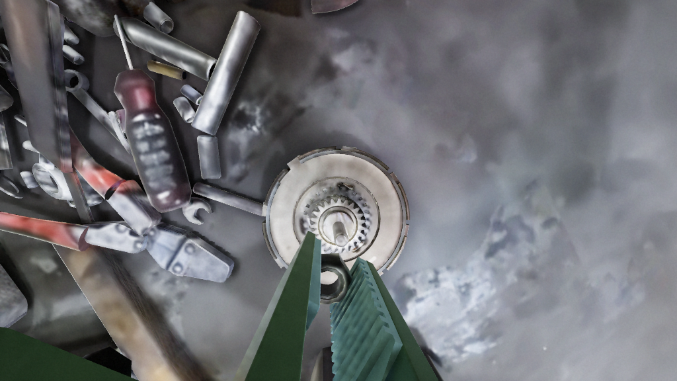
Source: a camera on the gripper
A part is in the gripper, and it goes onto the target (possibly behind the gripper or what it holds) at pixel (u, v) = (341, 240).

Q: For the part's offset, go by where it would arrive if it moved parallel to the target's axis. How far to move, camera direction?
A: 3.8 mm away from the camera.
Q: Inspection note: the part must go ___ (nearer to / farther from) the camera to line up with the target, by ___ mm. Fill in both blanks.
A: Farther from, 3.8 mm
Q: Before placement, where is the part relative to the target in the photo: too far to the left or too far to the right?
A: It's too far to the left.
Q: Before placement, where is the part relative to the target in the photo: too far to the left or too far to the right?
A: It's too far to the left.
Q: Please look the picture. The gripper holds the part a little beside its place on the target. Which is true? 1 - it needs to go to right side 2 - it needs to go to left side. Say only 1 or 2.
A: 1
